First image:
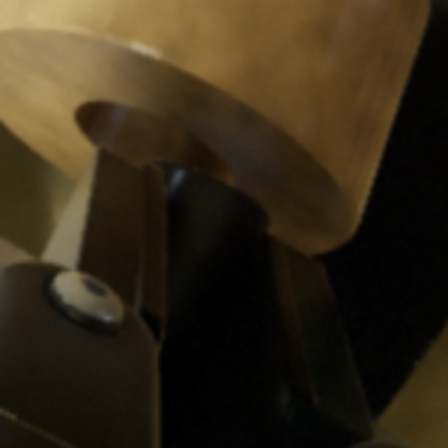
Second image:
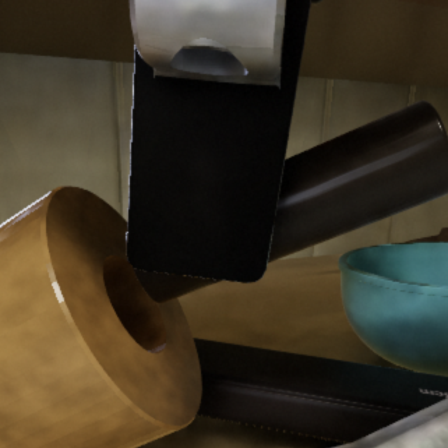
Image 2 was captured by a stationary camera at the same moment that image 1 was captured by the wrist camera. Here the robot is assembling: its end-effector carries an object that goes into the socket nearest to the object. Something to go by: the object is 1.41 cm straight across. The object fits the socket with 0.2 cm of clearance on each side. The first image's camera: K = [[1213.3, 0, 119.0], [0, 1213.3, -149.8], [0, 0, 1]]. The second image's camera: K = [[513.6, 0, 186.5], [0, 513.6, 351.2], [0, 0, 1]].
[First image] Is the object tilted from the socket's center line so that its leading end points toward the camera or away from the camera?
Toward
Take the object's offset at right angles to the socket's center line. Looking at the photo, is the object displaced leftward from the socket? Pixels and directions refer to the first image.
No
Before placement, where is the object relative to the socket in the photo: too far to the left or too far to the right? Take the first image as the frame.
It's too far to the right.
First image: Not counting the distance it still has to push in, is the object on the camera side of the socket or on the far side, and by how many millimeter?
On the camera side, 3.1 mm.
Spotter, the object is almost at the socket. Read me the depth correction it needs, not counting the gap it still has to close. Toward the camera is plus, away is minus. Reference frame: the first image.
-3.1 mm
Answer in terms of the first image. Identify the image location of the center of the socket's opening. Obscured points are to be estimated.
(152, 149)
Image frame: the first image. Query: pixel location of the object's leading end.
(210, 184)
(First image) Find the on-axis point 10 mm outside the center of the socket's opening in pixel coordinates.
(113, 237)
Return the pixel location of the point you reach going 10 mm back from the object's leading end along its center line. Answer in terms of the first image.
(171, 279)
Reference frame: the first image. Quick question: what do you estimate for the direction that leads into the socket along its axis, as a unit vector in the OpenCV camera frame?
[0.41, -0.74, 0.53]
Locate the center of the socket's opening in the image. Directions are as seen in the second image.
(136, 304)
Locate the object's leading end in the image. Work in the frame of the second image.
(141, 267)
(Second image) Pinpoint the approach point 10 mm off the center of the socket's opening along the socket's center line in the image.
(187, 277)
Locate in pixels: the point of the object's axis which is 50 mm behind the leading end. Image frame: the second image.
(440, 145)
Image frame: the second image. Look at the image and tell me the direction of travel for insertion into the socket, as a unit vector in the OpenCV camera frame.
[-0.85, 0.40, 0.33]
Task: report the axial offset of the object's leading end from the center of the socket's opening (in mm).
1.9 mm
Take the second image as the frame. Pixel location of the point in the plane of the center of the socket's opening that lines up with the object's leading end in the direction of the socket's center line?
(132, 272)
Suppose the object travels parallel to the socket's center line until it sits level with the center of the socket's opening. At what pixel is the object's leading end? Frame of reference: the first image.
(217, 168)
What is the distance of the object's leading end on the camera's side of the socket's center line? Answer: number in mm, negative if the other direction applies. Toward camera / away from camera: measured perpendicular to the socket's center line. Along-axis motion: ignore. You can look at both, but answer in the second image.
-5.6
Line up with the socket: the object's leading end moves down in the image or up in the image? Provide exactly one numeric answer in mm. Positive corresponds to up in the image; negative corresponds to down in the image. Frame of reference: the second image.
-5.0
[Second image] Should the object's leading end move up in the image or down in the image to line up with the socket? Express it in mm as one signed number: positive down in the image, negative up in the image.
+5.0
